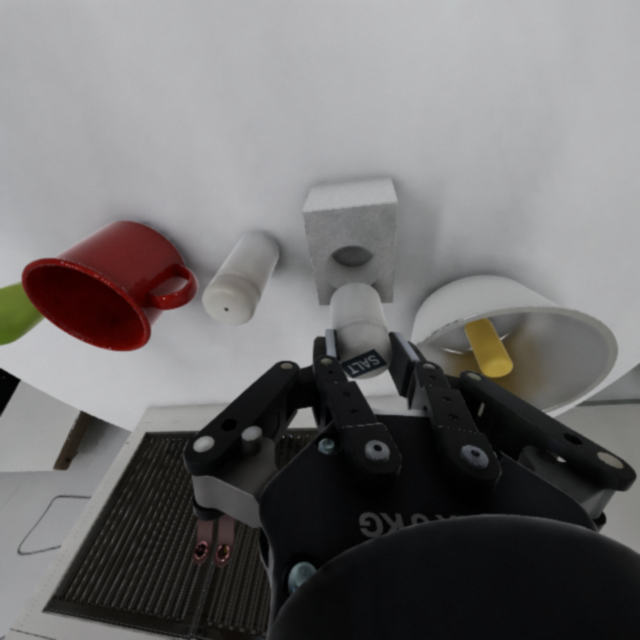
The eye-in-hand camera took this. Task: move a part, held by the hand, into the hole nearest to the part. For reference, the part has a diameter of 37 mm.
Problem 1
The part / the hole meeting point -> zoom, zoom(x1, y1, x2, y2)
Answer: zoom(270, 220, 460, 410)
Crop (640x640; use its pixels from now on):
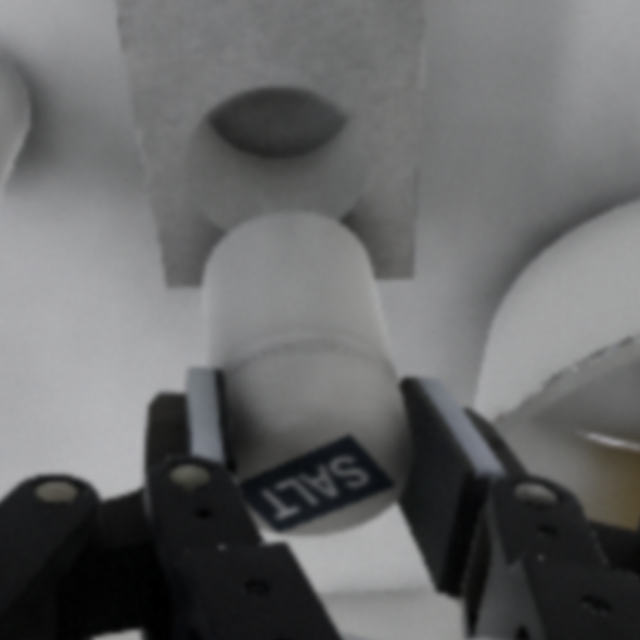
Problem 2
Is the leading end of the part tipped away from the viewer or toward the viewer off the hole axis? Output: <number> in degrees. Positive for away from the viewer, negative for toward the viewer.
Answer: 0
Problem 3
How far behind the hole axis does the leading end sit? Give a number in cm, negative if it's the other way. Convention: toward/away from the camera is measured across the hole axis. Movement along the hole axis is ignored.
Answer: 2.32
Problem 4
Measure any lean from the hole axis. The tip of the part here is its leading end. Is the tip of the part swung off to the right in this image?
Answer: No.
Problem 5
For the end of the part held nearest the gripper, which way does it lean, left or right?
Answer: right
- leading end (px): (285,274)
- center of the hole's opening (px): (274,170)
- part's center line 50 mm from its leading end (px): (306,442)
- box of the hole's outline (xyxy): [184, 86, 367, 242]
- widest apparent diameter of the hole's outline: 183 px
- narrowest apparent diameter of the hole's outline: 156 px
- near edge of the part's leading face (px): (288,206)
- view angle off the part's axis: 38 deg
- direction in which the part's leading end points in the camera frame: [0.02, -0.67, 0.74]
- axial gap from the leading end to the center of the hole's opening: 0.62 cm
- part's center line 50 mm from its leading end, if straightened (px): (281,443)
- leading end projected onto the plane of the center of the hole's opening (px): (286,257)
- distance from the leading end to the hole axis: 2.34 cm
